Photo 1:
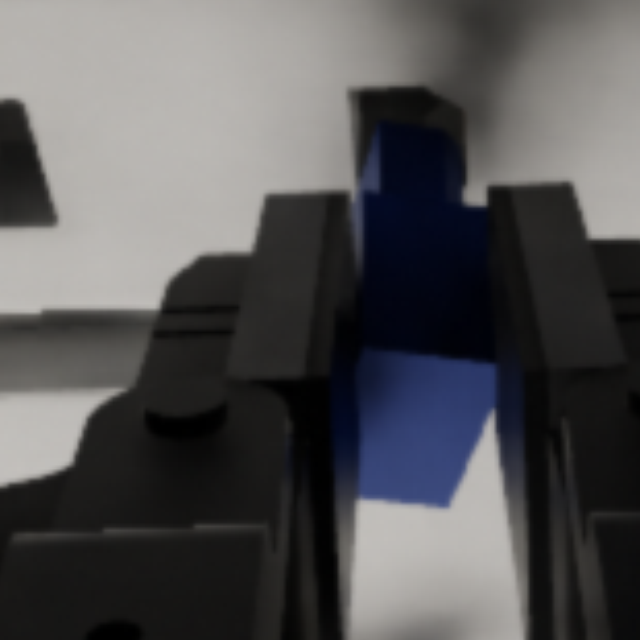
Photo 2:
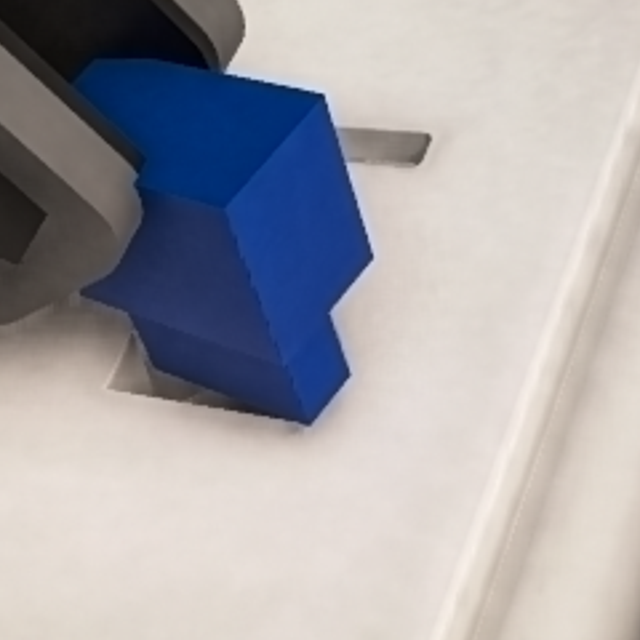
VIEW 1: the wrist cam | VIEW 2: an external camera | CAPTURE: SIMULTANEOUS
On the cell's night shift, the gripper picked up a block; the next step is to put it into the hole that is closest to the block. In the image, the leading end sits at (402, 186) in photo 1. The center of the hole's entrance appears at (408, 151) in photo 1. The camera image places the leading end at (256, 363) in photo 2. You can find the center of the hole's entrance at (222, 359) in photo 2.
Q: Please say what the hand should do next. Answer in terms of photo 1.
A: Tilt the block's rear end 5.1° away from the camera, pivoting on its leading end. Shift the block 4 mm towards the camera. Then push it straight in.
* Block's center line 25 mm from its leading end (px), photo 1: (407, 419)
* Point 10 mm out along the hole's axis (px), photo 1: (410, 244)
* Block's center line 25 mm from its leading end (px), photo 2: (164, 135)
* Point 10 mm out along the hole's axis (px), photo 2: (197, 279)
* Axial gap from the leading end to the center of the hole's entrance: 1 mm
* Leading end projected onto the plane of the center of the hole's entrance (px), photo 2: (258, 372)
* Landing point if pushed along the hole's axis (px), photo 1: (402, 175)
